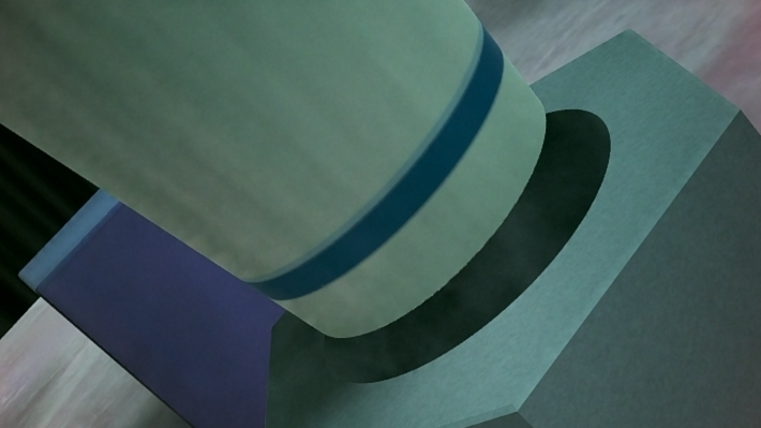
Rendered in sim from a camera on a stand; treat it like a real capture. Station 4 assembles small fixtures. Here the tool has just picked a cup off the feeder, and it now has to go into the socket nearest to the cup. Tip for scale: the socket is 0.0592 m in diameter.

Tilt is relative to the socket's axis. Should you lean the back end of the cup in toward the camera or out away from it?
away
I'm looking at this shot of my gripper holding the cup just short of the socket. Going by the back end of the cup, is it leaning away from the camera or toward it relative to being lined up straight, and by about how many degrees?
Toward the camera, 2.7°
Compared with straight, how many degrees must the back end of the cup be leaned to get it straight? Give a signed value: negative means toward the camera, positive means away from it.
+2.7°
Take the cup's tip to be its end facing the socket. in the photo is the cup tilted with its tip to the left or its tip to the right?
right
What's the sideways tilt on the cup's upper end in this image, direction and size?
Left, 3.2°
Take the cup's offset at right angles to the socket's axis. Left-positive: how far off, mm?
0.9 mm
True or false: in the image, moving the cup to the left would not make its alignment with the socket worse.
False
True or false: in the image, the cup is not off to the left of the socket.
False
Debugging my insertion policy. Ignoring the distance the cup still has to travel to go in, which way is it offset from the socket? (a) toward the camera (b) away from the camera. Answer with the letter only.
b
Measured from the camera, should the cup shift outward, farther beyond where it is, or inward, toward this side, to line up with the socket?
Inward
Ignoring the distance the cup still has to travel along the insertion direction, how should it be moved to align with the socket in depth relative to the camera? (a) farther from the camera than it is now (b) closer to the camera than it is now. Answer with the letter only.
b
